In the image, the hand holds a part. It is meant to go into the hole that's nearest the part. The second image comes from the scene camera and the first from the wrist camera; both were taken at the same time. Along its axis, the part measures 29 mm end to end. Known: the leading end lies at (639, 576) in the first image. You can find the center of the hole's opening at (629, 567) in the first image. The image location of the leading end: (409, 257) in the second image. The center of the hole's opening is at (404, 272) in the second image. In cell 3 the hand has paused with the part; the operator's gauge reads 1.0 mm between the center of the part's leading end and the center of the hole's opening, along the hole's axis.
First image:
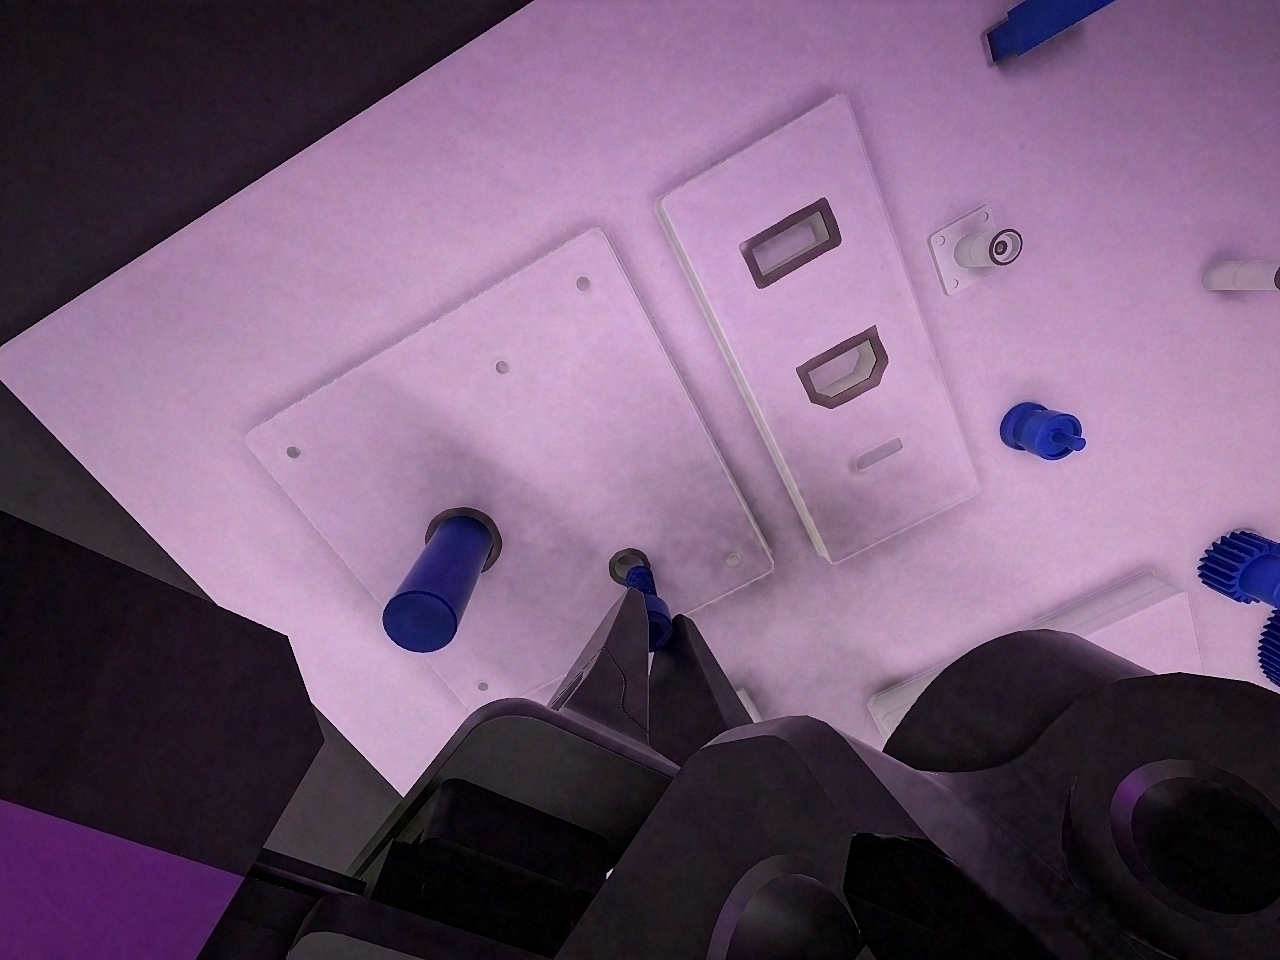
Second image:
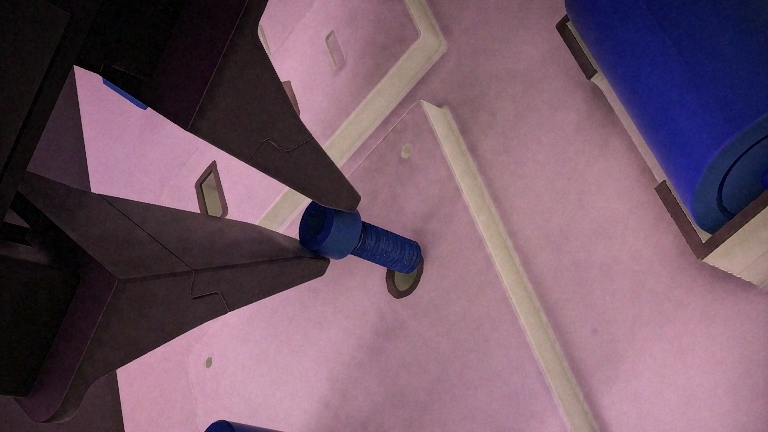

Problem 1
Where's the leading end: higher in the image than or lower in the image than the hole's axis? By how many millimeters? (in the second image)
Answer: 4 mm higher

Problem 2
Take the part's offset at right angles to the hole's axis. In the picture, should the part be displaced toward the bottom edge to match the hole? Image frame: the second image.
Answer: Yes

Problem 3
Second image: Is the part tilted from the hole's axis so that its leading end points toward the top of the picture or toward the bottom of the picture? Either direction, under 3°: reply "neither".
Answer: neither

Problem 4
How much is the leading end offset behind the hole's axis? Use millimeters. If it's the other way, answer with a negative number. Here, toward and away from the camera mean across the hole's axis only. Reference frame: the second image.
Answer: -1

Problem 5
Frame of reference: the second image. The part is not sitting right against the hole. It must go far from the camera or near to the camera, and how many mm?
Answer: Far from the camera, by 1 mm.

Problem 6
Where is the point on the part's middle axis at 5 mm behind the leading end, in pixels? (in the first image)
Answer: (640, 585)

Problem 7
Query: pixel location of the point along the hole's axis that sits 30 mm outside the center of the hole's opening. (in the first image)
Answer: (635, 625)

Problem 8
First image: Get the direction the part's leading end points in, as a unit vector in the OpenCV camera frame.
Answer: [-0.07, -0.33, 0.94]

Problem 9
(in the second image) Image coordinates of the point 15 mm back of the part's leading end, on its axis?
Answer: (361, 240)

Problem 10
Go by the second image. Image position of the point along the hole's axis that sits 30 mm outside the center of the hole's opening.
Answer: (304, 239)

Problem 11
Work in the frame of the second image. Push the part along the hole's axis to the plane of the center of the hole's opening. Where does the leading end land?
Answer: (412, 258)

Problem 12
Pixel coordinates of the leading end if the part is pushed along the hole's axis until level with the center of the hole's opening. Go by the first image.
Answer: (639, 575)
